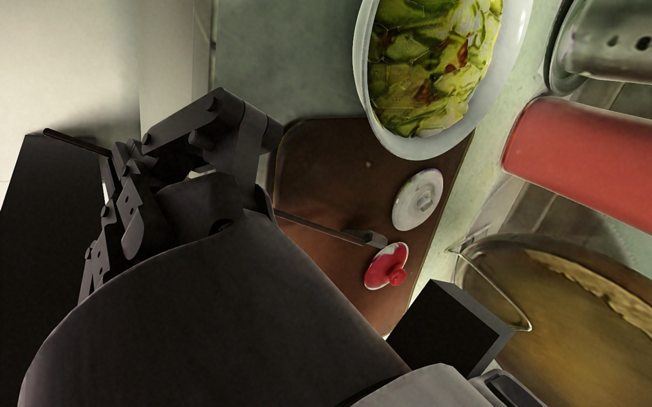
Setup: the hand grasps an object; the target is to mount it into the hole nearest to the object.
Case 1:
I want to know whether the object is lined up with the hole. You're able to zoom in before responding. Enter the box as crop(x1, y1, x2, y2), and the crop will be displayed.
crop(320, 180, 420, 280)
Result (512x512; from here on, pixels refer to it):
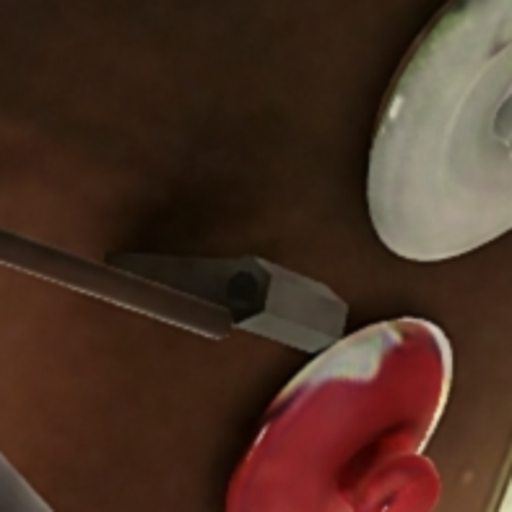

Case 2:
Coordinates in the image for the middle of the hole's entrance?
[241, 289]

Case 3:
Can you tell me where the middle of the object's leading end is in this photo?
[226, 325]

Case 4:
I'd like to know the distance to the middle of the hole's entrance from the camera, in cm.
32.4 cm

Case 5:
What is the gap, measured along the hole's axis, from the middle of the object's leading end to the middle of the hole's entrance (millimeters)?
1.6

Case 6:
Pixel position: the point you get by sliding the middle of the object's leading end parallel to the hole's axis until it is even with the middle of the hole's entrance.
[230, 326]

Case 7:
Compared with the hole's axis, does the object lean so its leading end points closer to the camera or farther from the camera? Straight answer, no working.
Closer

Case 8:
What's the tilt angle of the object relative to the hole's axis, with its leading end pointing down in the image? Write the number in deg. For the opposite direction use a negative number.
0.1

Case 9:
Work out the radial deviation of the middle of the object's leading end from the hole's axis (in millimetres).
7.7
